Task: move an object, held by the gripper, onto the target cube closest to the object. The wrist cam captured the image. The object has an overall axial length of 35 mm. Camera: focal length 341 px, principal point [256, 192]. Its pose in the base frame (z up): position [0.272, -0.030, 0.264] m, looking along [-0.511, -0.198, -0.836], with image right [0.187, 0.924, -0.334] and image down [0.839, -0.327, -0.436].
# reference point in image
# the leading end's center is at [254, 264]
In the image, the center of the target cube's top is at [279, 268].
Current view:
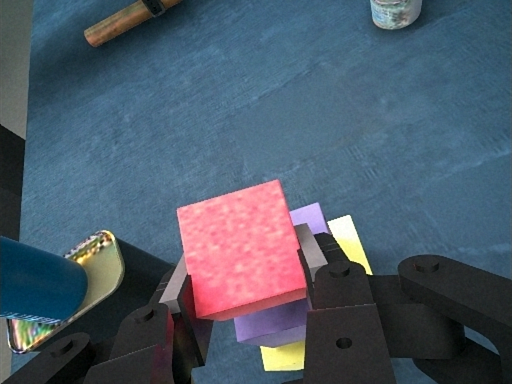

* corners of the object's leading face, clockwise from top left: [204, 235], [284, 212], [310, 296], [221, 321]
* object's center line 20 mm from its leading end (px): [246, 254]
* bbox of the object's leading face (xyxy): [204, 212, 310, 321]
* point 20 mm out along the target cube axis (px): [265, 255]
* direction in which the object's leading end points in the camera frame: [0.13, 0.37, 0.92]
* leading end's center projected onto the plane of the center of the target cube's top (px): [267, 273]
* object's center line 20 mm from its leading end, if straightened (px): [235, 249]
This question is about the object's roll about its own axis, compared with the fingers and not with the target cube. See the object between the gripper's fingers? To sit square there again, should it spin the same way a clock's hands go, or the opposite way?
It should spin the same way as a clock's hands, by 3°.
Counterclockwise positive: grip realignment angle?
-3°
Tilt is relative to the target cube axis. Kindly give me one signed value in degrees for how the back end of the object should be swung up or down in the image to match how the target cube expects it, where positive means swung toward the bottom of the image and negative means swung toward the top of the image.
-6°
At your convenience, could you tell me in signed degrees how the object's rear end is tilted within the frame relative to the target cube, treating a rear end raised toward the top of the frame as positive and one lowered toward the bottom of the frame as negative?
-6°
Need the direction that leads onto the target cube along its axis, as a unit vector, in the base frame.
[0.00, 0.00, -1.00]
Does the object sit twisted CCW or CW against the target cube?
It sits twisted 2° CCW.
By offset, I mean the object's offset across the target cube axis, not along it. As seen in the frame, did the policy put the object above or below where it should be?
Below
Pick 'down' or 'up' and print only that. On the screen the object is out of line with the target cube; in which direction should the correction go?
up
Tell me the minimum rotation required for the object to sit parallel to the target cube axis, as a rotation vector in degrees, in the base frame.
[11, -8, 0]
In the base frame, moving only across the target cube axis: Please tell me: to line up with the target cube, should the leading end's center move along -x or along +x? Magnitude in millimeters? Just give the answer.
1 mm -x
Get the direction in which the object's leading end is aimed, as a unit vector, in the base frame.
[-0.14, -0.18, -0.97]
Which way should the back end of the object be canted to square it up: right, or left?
It should be canted left.
